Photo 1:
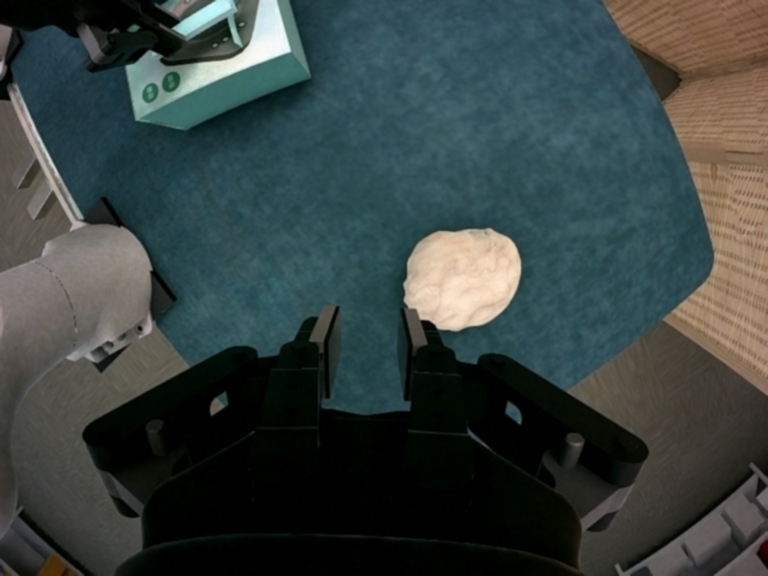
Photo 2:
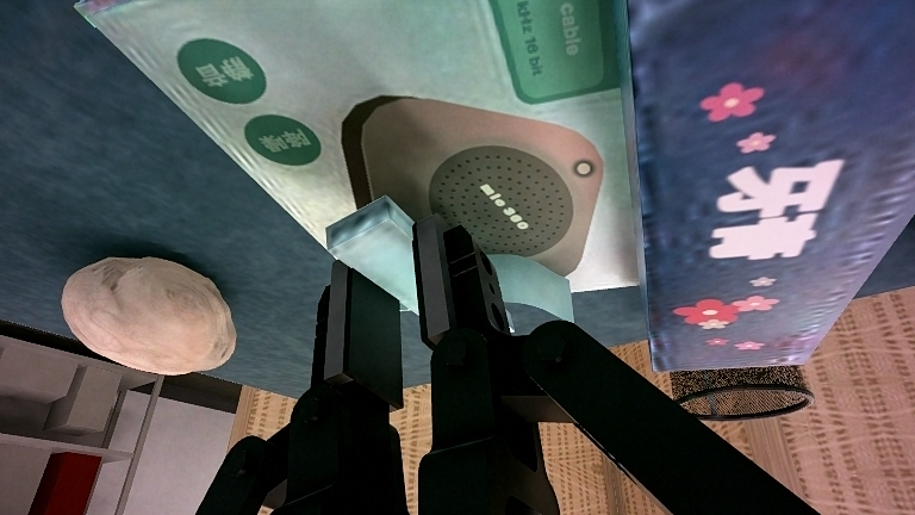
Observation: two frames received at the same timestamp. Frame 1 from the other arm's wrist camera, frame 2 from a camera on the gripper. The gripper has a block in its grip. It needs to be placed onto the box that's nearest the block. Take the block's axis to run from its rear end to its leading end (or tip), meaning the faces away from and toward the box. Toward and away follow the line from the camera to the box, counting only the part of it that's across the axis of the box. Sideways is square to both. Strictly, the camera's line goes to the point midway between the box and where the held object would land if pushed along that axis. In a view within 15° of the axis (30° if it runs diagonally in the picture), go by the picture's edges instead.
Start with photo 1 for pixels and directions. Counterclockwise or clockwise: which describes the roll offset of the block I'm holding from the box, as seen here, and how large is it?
Counterclockwise, 9°.
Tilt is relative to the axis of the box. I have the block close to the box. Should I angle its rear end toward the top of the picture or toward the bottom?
Bottom
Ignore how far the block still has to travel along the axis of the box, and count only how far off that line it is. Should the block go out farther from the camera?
Yes
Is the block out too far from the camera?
No
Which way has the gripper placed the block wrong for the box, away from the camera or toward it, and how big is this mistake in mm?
Toward the camera, 11.1 mm.
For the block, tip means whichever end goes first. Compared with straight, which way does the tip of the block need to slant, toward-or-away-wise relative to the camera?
Away from the camera
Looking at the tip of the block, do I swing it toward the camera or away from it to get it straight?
Away
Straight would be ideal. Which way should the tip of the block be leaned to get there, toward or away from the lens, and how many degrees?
Away from the lens, 11°
